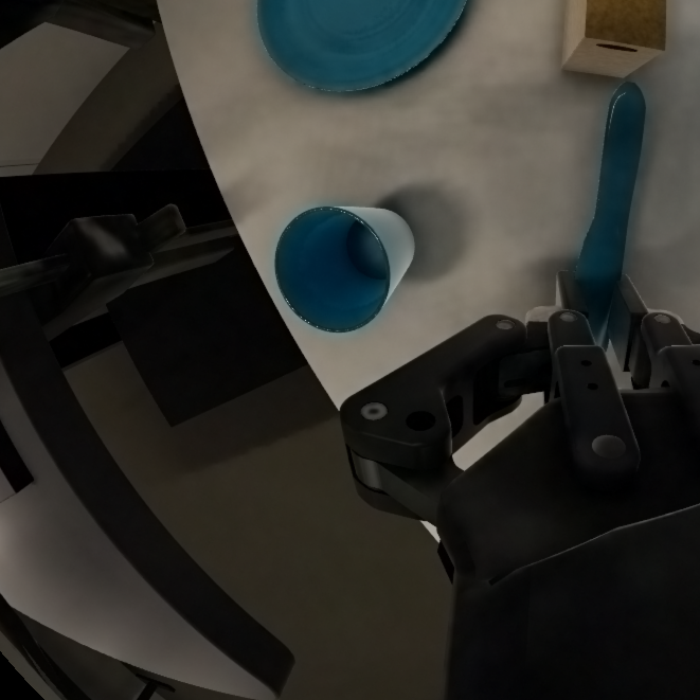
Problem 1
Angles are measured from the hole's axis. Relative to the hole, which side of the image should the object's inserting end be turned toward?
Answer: Left
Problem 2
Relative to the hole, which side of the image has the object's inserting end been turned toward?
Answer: Right
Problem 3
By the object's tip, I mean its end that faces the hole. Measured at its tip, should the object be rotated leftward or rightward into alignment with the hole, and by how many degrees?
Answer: Leftward, 3°
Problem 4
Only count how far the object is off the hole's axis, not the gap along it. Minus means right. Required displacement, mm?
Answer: 5 mm
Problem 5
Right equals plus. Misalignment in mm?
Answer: 5 mm
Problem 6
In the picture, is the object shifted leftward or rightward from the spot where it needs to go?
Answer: It's shifted rightward.
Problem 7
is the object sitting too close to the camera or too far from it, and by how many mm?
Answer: too far from the camera, 4 mm
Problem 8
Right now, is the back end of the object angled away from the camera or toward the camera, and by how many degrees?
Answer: Away from the camera, 11 degrees
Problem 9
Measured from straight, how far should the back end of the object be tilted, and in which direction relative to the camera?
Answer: 11°, toward the camera
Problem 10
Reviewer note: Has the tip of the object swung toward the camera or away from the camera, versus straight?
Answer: The tip has swung 11° toward the camera.
